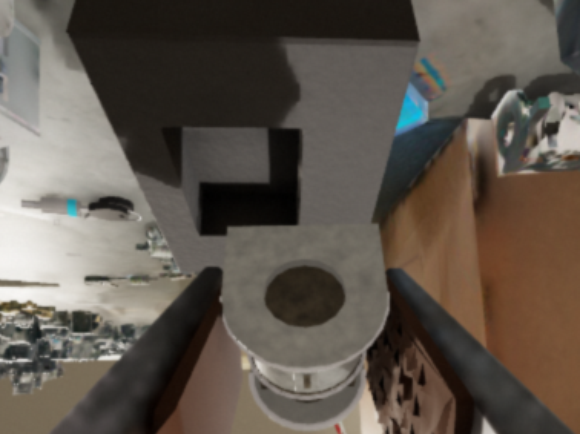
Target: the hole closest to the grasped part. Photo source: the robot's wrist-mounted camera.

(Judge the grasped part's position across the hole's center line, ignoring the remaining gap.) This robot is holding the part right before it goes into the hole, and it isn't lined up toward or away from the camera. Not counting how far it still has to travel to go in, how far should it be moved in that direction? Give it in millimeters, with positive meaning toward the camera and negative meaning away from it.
-10.2 mm

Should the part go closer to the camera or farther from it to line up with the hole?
Farther

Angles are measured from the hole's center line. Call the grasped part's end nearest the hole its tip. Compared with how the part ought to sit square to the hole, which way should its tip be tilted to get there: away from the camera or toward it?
Toward it

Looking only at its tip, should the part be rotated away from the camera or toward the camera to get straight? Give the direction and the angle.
Toward the camera, 5°

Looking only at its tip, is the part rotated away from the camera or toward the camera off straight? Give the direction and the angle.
Away from the camera, 5°

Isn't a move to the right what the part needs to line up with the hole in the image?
No

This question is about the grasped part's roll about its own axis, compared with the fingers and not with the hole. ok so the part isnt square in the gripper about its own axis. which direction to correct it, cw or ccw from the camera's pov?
cw

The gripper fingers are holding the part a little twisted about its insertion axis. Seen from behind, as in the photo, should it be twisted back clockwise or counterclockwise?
Clockwise

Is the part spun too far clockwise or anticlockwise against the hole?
anticlockwise
